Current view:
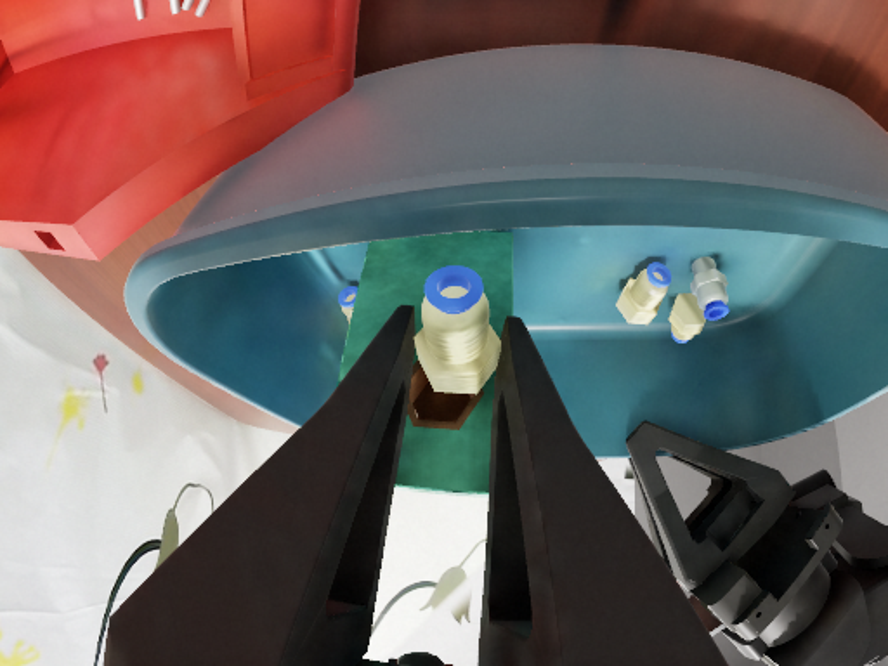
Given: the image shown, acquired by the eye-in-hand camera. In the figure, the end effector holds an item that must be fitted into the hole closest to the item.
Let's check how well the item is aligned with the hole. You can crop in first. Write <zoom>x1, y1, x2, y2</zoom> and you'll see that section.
<zoom>360, 260, 570, 470</zoom>
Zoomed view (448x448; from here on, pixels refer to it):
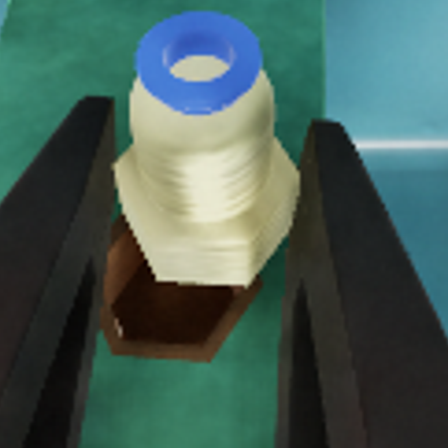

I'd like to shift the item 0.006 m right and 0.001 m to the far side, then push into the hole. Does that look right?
No. That move goes the wrong way. Tilt the item's tail end 9.9° to the near side, pivoting on its leading end. Shift the item 0.006 m left and 0.001 m to the far side. Then push it straight in.

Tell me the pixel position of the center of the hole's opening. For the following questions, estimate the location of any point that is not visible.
[168, 278]

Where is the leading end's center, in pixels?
[209, 219]

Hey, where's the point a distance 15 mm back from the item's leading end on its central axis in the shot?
[203, 133]

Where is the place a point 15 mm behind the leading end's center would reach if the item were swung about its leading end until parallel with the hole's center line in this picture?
[203, 156]

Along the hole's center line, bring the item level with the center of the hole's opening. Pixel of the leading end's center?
[214, 277]

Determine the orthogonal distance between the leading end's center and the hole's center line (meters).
0.006
